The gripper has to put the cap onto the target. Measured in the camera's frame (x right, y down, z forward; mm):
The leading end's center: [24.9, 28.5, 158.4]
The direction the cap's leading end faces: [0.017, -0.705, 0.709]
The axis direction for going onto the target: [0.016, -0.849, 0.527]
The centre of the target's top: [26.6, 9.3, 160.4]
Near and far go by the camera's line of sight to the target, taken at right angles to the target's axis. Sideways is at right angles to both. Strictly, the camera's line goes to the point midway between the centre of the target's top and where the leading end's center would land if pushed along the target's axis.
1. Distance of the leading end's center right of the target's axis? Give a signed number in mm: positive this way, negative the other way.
-2.8

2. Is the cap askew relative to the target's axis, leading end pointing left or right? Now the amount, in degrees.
left, 2°

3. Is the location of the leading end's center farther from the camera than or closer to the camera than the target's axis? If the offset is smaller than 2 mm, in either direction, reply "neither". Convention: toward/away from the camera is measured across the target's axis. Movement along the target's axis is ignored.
farther

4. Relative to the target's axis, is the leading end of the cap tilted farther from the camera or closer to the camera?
farther
